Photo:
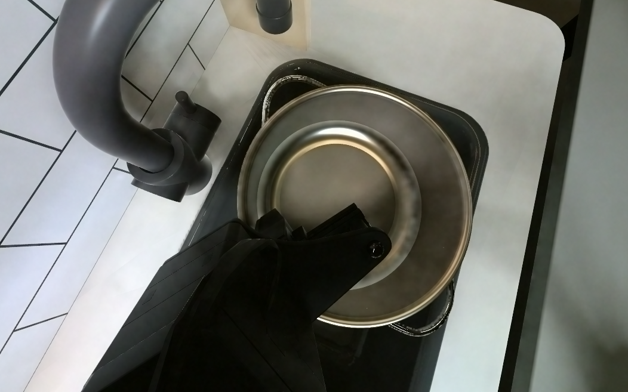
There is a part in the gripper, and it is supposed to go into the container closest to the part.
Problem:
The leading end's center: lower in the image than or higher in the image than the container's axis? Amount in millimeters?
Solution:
higher, 17 mm
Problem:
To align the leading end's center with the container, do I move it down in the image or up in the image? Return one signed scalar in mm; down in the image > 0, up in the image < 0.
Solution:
17
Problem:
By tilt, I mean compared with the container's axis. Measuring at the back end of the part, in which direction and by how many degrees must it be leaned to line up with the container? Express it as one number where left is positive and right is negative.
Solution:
+7°
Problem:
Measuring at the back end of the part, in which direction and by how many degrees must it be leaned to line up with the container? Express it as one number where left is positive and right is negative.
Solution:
+7°
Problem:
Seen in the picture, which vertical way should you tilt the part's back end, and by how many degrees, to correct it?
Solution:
Up, 2°
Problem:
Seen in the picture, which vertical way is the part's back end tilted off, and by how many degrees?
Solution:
Down, 2°
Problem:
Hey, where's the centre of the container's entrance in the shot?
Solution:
(329, 226)
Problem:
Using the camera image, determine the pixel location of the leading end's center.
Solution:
(338, 200)
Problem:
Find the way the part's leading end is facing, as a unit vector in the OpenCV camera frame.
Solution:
[-0.11, 0.22, 0.97]
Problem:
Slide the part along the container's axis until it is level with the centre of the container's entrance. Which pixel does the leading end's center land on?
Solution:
(337, 201)
